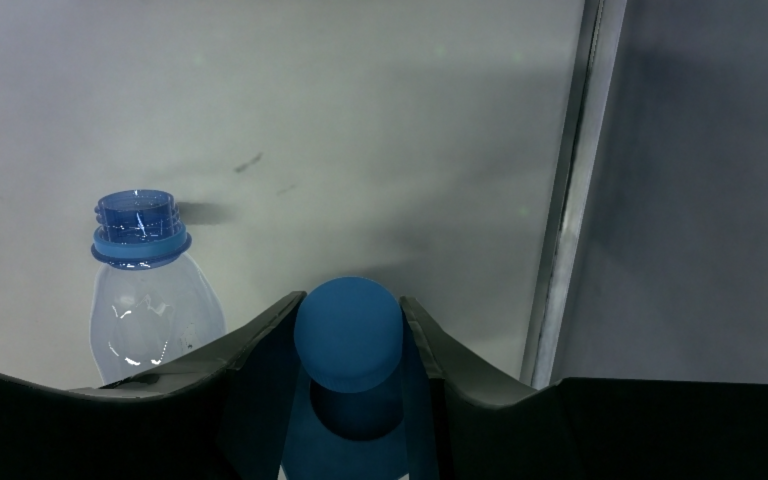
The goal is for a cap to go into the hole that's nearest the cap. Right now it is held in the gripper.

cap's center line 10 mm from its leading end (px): [348, 326]
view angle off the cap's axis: 23°
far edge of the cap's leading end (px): [362, 293]
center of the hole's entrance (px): [361, 384]
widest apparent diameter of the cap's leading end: 106 px
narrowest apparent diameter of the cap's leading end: 99 px
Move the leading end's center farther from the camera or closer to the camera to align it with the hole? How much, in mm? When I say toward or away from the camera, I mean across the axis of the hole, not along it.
closer, 5 mm
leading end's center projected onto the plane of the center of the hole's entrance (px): [347, 366]
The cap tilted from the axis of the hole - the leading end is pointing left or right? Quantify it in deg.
right, 8°
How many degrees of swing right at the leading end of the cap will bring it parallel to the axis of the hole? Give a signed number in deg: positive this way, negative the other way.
-8
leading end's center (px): [351, 339]
